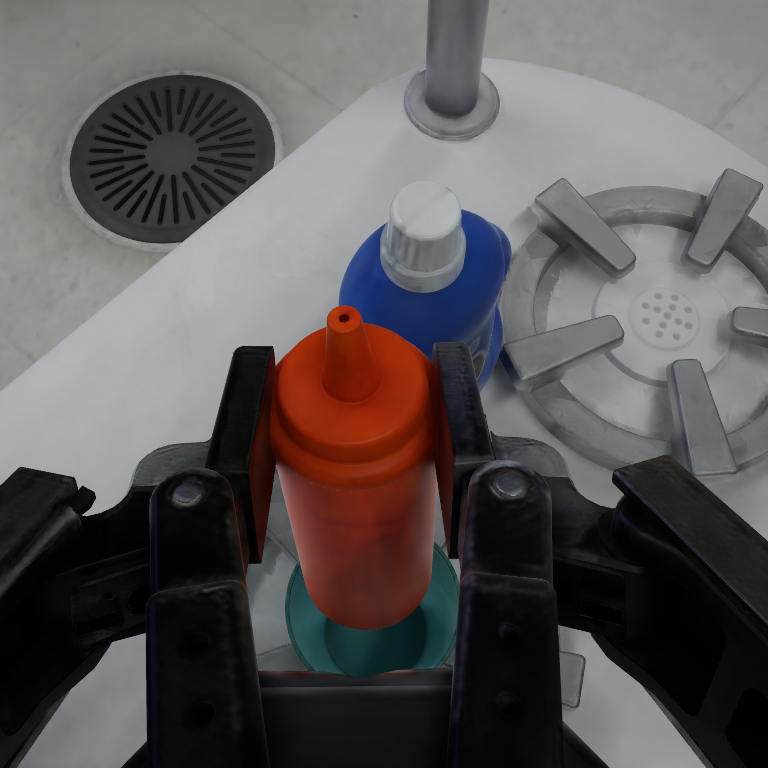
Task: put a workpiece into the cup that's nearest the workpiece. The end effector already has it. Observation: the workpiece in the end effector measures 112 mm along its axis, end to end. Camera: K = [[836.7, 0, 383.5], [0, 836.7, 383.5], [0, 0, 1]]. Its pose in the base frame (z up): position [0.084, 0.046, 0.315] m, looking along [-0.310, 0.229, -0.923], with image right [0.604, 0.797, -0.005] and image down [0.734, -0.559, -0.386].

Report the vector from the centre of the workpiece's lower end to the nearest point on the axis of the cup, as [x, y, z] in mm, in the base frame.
[8.2, -4.2, 0.0]
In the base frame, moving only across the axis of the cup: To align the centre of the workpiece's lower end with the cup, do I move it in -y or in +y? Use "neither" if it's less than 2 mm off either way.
-y
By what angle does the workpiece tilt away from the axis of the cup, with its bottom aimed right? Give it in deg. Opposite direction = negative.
1
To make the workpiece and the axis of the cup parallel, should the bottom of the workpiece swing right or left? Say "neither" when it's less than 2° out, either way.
neither
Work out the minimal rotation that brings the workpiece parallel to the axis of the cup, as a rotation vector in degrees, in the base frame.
[6, 9, 0]
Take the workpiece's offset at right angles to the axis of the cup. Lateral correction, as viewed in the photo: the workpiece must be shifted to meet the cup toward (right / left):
Right
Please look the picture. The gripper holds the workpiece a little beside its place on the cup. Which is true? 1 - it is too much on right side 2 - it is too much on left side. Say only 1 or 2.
2
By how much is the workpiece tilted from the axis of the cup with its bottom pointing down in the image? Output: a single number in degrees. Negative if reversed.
11
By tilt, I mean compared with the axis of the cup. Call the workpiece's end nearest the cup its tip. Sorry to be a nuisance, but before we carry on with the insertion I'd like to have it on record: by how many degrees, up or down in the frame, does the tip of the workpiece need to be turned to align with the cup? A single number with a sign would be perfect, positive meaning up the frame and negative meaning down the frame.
+11°
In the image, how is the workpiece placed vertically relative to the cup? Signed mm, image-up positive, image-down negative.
+9.1 mm
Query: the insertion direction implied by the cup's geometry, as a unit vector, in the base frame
[0.00, 0.00, -1.00]
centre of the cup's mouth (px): (373, 604)
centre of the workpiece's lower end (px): (367, 568)
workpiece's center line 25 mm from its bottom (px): (364, 531)
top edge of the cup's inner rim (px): (374, 520)
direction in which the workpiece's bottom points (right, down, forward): [0.02, 0.55, 0.83]
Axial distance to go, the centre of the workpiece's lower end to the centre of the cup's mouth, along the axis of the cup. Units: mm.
Hard to tell from nearly end-on: probably 0 to 14 mm. A side view would help.
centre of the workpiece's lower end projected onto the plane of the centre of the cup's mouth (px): (368, 570)
